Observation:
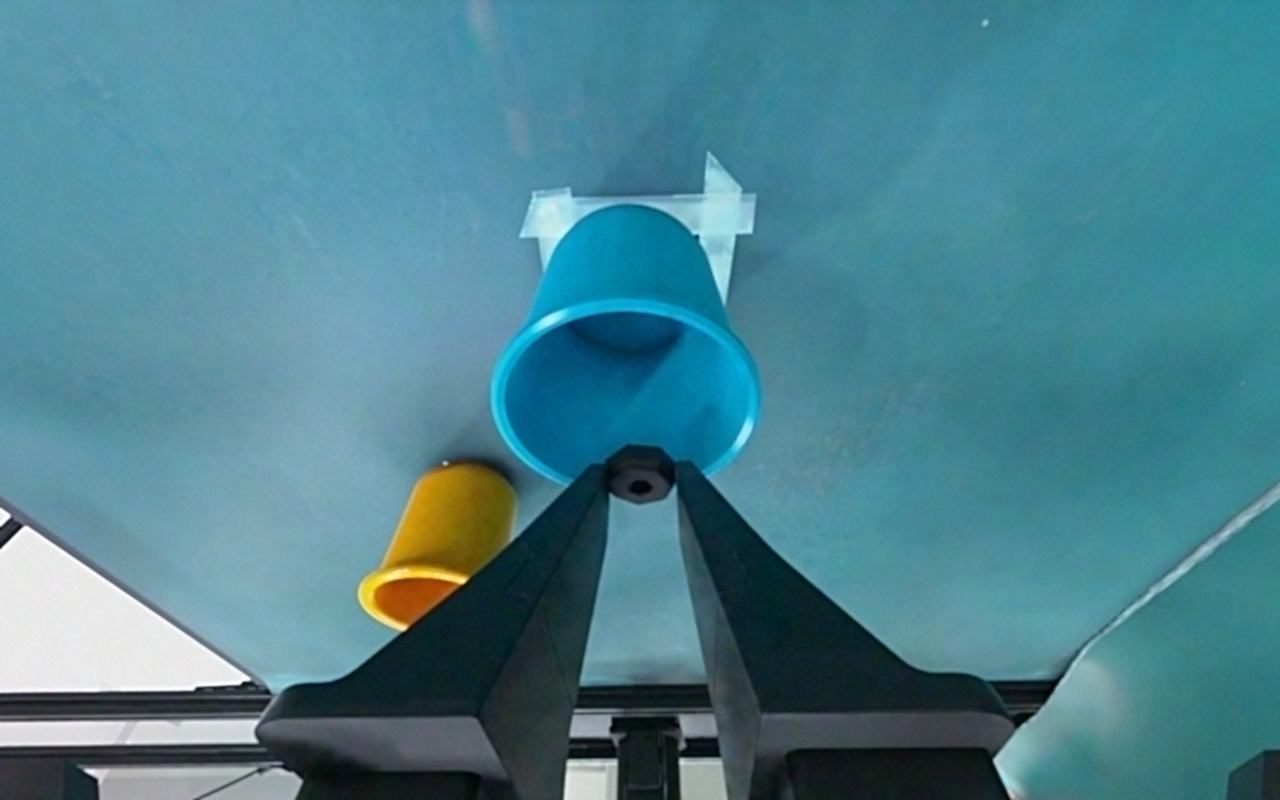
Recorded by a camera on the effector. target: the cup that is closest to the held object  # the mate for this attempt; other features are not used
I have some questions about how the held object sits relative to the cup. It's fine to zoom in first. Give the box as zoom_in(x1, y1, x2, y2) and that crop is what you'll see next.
zoom_in(380, 100, 880, 600)
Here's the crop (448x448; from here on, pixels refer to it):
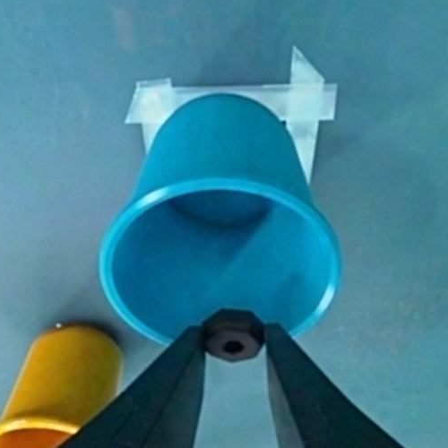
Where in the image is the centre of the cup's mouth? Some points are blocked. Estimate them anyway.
[221, 283]
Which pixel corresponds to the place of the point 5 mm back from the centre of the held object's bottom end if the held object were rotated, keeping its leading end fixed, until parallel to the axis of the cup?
[234, 341]
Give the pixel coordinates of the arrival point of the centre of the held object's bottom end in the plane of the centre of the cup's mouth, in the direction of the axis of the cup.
[233, 307]
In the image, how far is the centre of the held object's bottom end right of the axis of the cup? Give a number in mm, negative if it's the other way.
3.6
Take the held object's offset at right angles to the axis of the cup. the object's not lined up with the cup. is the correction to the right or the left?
to the left
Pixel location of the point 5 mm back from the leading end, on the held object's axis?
[233, 341]
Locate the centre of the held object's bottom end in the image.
[234, 327]
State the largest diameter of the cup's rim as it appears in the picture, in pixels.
225 px
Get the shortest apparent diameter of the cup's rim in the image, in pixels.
162 px
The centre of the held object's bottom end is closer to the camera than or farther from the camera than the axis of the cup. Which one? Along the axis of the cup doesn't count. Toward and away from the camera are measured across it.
farther
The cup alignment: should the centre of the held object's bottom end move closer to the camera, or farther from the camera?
closer
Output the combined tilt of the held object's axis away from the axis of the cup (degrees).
2.4 deg
